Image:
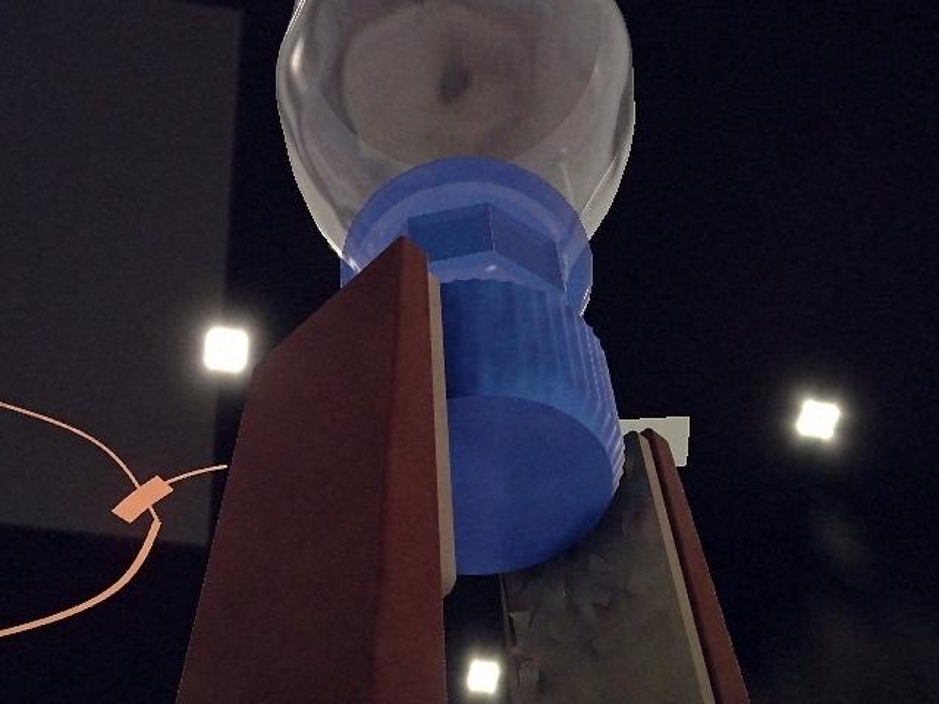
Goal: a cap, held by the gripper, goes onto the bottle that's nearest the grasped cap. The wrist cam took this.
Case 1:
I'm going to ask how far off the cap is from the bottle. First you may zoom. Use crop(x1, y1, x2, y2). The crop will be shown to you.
crop(290, 150, 690, 550)
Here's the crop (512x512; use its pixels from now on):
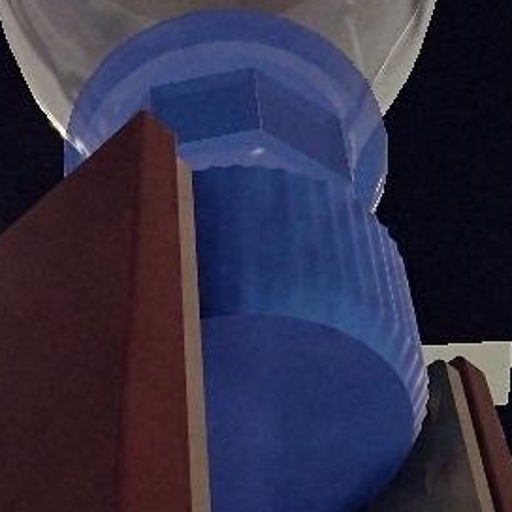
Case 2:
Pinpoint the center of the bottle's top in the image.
(231, 252)
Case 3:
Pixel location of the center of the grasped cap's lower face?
(234, 302)
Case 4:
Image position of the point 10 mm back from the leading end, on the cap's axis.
(240, 383)
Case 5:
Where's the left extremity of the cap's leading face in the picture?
(61, 313)
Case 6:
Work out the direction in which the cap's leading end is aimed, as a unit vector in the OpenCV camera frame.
[-0.05, -0.65, 0.76]
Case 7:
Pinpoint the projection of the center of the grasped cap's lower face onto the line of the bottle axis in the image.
(232, 274)
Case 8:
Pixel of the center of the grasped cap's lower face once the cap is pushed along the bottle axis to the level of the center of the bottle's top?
(232, 279)
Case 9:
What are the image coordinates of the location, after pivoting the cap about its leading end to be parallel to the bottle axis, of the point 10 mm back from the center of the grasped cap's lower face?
(238, 370)
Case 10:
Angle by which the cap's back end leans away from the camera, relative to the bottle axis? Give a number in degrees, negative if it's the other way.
8.2
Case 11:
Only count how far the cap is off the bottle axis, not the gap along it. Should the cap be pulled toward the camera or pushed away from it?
pulled
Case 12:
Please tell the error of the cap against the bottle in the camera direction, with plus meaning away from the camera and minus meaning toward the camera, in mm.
+3 mm
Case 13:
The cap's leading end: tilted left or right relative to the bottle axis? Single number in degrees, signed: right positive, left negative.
-0.6
